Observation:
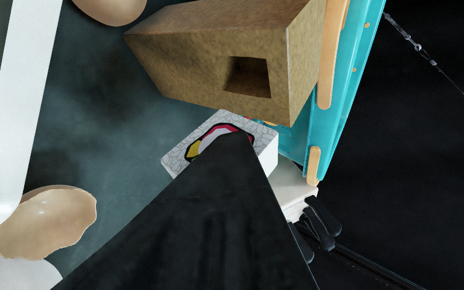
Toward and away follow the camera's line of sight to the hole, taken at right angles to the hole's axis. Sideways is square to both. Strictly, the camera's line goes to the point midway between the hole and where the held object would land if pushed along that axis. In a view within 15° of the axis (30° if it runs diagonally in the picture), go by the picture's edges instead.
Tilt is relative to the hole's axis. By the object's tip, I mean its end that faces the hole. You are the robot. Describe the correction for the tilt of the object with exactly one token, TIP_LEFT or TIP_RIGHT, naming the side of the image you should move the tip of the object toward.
TIP_LEFT
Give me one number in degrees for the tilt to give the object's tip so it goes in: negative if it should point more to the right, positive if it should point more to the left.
+9°
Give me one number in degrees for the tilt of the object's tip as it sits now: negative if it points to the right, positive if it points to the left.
-9°
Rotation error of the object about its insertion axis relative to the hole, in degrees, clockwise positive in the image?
+3
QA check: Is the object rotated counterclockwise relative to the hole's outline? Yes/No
No
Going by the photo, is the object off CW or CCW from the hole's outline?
It's off 3° CW.
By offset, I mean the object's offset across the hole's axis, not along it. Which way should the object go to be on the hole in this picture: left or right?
left
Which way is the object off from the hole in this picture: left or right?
right
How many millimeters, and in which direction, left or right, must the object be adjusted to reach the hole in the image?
20.7 mm, left
